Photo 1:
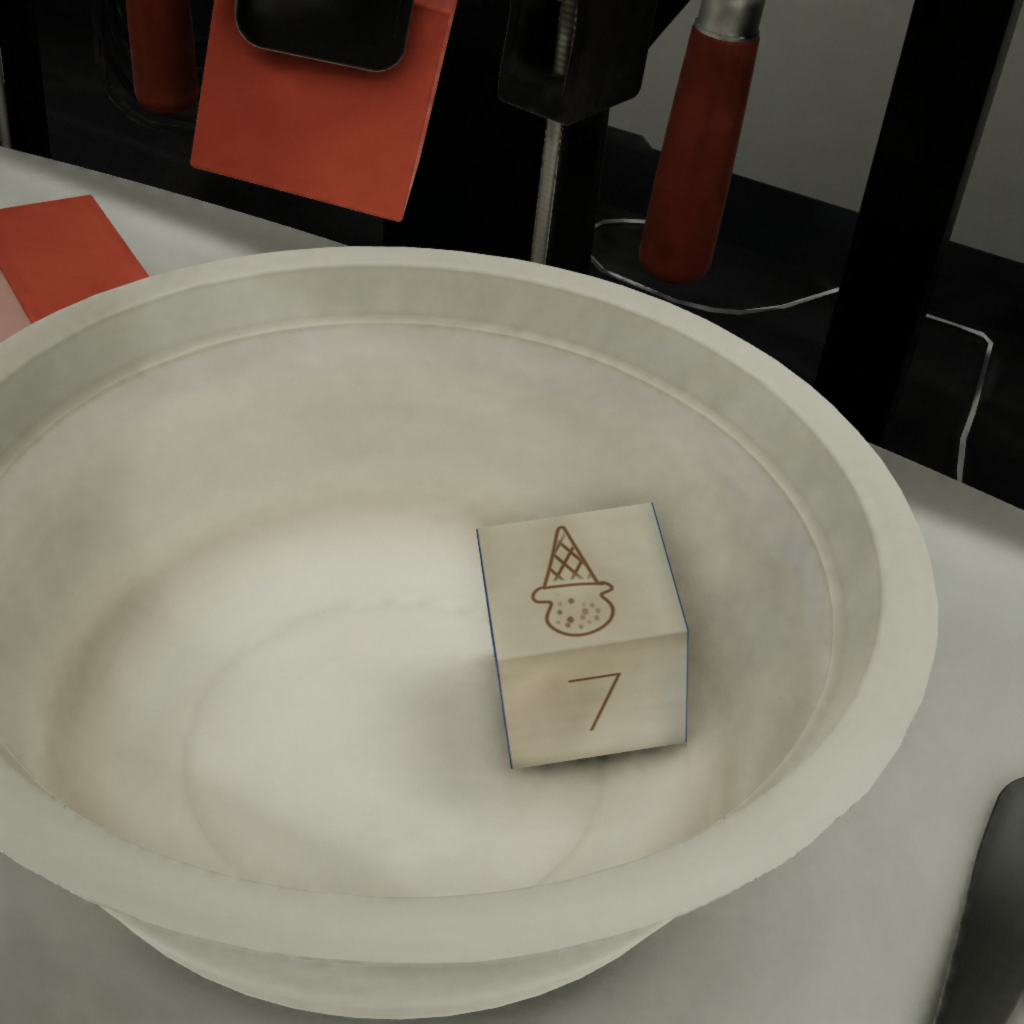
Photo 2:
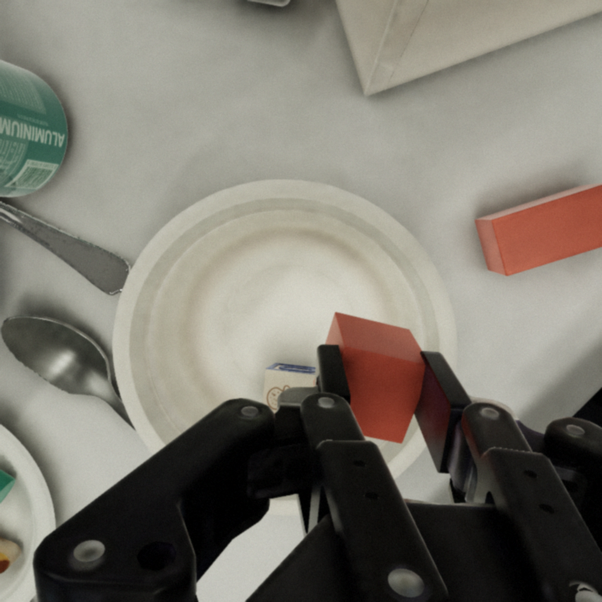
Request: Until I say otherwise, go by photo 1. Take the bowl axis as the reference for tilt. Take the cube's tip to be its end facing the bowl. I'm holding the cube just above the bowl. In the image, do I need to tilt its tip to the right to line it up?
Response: Yes

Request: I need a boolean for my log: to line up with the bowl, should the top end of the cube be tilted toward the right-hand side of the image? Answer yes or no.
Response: no

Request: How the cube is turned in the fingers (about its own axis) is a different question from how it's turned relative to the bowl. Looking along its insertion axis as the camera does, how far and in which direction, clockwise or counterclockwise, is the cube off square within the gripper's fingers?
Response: It's 11° clockwise off square in the fingers.

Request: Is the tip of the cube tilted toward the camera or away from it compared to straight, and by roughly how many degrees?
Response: Toward the camera, 7°

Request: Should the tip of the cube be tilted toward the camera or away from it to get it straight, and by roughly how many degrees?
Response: Away from the camera, 7°

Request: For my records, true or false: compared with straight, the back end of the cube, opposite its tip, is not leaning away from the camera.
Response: False

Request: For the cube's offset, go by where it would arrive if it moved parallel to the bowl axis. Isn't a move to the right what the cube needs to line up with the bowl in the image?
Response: Yes

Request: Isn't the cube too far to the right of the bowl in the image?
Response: No

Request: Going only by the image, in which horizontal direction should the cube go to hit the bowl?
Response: Rightward

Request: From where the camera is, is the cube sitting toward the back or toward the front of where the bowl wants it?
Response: back

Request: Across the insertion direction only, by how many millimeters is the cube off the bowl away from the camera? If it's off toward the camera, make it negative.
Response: +30.1 mm

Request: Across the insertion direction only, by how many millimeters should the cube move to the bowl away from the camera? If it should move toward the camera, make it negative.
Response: -30.1 mm
